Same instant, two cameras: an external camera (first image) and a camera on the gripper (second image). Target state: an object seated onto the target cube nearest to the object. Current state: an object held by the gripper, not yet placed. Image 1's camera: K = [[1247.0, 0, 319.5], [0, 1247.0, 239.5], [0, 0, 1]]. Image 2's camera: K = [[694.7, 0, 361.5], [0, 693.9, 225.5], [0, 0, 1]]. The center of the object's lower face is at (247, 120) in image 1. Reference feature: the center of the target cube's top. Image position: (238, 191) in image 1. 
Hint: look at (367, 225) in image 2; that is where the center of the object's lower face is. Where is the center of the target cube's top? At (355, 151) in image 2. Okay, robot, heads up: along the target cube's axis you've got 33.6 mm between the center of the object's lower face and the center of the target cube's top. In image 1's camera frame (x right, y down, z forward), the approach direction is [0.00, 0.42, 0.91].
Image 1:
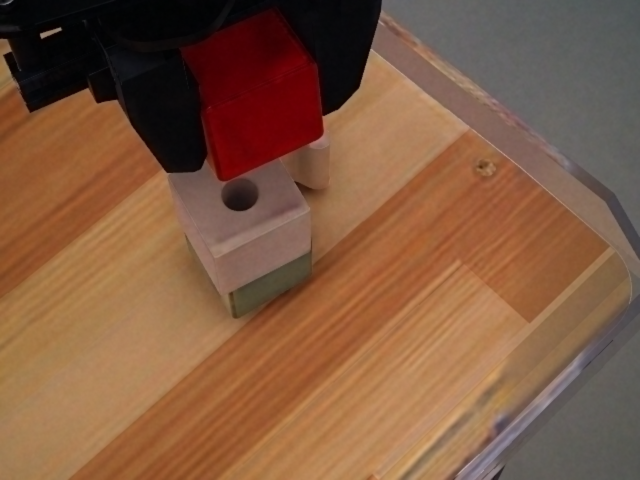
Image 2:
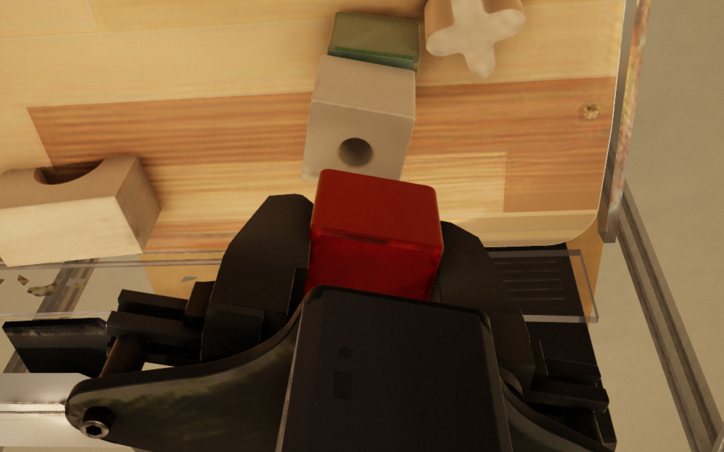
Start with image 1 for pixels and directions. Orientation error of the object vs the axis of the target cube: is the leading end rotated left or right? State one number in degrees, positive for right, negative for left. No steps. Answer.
2
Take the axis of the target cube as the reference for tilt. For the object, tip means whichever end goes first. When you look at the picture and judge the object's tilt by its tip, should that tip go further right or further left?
The tip should go further left.
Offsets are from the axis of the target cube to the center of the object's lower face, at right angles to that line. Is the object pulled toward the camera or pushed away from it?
pushed
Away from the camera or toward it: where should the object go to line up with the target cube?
Toward it
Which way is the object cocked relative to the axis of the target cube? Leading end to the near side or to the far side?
Near side
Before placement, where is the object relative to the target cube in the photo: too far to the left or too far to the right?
It's too far to the right.
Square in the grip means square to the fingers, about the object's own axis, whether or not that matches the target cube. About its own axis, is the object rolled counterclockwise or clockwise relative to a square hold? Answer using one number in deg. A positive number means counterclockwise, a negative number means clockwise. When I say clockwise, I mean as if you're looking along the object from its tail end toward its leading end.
0
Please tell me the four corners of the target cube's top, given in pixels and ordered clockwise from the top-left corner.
(164, 174), (262, 127), (312, 208), (213, 259)
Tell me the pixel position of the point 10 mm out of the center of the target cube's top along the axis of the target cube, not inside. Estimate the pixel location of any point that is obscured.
(236, 174)
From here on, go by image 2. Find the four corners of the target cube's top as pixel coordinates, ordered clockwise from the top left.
(310, 99), (416, 118), (396, 198), (299, 182)
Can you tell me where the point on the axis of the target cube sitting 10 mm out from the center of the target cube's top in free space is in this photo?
(353, 171)
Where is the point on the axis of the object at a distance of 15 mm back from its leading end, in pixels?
(366, 258)
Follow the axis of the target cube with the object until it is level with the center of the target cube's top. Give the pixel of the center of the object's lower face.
(372, 153)
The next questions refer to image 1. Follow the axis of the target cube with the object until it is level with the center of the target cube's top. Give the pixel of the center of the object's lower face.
(253, 181)
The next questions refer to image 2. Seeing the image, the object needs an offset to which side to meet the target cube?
The left
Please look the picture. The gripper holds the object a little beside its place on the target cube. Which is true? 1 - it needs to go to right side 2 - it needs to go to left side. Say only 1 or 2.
2
